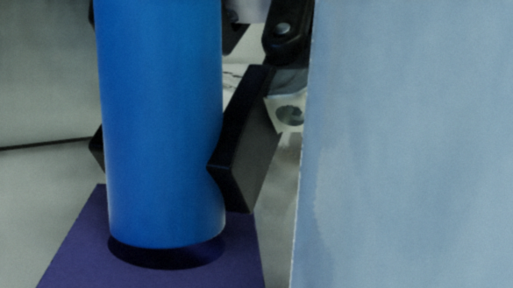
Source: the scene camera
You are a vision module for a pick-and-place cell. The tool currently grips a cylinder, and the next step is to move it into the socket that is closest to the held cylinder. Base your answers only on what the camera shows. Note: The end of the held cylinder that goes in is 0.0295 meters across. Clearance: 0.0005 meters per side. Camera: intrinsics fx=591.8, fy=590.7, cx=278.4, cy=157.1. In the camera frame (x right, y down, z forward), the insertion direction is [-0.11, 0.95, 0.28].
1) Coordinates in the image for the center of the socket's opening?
[167, 242]
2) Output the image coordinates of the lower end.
[168, 226]
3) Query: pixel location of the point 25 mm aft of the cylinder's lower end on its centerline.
[164, 133]
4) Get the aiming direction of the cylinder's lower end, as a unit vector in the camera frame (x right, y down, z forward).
[-0.01, 0.97, 0.26]
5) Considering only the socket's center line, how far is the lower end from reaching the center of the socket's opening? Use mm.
4.7 mm
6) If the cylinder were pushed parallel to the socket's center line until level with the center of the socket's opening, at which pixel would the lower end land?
[167, 243]
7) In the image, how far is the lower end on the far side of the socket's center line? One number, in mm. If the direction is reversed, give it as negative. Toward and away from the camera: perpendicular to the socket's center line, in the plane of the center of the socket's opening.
-0.3
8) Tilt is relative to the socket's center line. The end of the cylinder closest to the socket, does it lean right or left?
It leans right.
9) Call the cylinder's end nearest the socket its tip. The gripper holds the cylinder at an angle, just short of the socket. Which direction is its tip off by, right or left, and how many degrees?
Right, 5 degrees
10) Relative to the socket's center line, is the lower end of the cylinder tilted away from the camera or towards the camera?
Towards
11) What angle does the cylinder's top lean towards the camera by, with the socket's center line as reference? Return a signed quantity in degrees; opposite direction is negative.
-2
